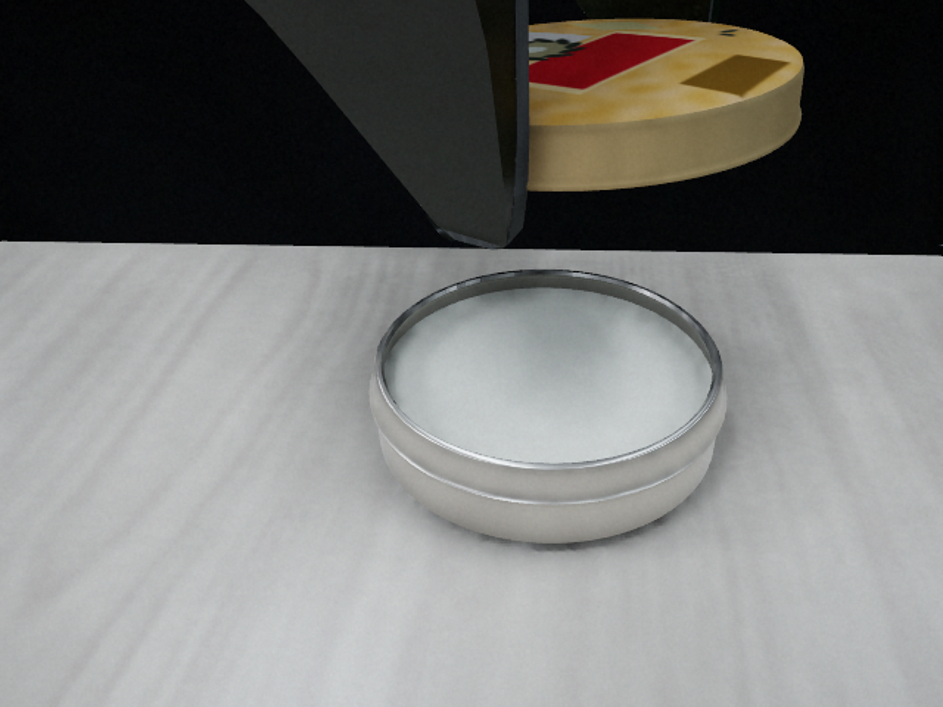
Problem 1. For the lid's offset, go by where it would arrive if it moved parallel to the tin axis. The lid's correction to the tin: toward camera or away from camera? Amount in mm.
Toward camera, 9.1 mm.
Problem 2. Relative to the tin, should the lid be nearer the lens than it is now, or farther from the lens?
Nearer
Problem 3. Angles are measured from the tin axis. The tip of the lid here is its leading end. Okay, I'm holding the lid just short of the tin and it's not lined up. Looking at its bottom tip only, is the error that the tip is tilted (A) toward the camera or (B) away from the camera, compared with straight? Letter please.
A
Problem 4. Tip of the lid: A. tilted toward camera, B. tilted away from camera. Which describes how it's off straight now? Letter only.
A
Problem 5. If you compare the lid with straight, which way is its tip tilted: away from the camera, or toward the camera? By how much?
Toward the camera, 2 degrees
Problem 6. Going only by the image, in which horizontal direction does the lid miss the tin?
Rightward
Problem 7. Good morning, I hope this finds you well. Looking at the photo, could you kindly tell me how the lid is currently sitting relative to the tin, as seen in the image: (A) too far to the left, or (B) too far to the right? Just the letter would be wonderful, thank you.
B
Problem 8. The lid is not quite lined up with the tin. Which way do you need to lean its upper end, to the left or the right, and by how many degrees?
To the right, 3°
